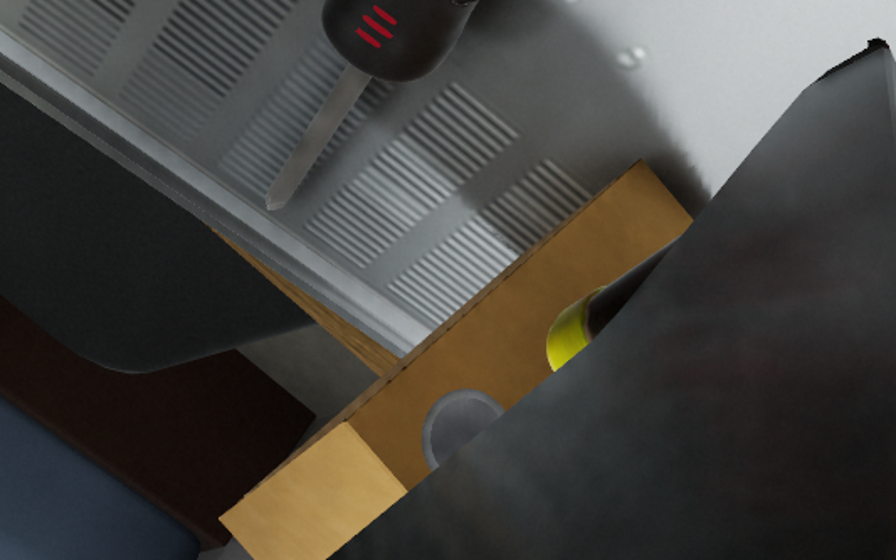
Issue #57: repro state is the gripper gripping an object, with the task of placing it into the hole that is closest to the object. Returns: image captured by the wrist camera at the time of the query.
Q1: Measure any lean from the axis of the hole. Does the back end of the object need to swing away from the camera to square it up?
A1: Yes

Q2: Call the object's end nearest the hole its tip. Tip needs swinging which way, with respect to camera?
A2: Toward the camera.

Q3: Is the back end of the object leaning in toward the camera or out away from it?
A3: toward

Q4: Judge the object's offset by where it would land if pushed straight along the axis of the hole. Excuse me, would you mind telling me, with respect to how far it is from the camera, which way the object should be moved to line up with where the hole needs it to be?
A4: Nearer the camera

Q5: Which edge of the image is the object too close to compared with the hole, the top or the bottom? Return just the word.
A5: top
